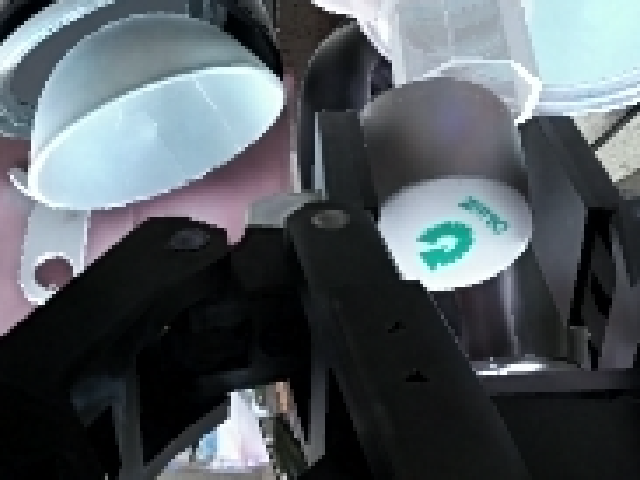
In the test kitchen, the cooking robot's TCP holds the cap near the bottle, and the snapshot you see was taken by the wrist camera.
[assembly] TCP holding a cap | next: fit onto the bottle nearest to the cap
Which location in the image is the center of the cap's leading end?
(431, 145)

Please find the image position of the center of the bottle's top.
(469, 102)

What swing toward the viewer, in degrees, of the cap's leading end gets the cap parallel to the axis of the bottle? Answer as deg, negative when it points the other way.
14

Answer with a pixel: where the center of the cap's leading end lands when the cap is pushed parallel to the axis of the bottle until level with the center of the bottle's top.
(427, 116)

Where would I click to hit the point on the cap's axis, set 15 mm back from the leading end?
(440, 202)

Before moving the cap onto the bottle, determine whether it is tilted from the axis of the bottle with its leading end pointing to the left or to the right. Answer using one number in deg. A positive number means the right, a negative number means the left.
-1

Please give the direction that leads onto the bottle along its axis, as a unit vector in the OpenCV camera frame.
[-0.03, -0.76, 0.65]

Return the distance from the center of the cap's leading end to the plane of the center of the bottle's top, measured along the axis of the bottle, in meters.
0.0066

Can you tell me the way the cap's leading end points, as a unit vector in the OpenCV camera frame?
[0.00, -0.59, 0.81]

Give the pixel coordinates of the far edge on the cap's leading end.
(442, 204)
